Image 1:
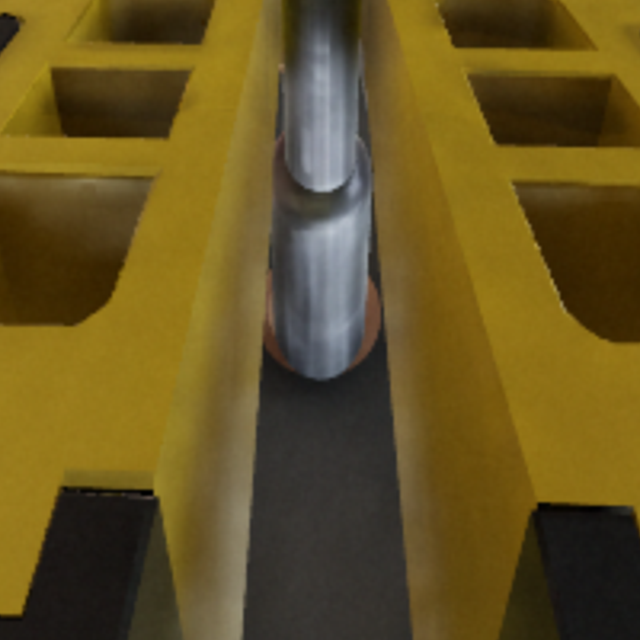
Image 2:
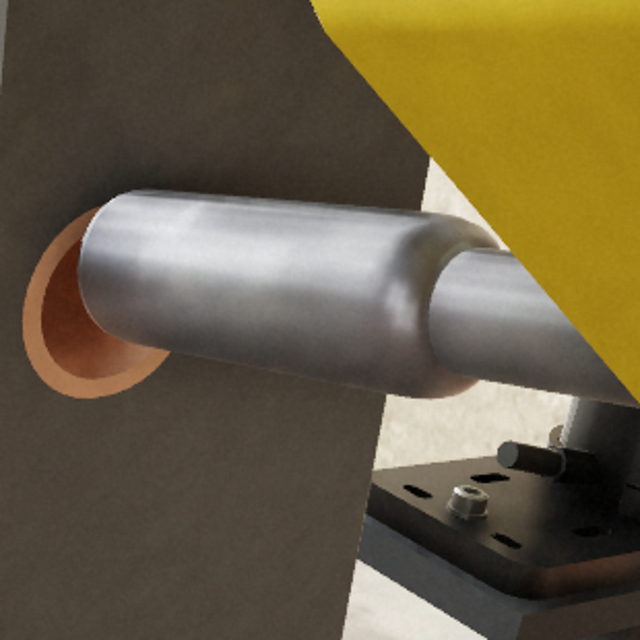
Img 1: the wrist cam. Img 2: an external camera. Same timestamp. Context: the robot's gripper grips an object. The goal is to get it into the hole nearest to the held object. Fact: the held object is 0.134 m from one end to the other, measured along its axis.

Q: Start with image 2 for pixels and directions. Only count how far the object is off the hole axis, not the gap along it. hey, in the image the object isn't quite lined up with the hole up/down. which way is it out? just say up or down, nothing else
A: up
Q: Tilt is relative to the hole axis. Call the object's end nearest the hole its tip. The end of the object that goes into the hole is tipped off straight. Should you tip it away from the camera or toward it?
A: toward
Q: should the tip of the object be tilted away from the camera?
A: no
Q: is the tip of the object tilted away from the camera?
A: yes
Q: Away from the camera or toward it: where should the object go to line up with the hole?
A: Away from it
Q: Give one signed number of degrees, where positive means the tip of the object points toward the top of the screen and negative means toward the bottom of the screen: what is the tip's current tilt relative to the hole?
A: -12
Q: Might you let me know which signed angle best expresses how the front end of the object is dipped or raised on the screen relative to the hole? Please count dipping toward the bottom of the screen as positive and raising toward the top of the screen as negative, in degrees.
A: +12°
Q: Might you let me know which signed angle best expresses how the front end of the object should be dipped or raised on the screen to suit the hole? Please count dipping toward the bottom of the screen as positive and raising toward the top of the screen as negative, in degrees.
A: -12°
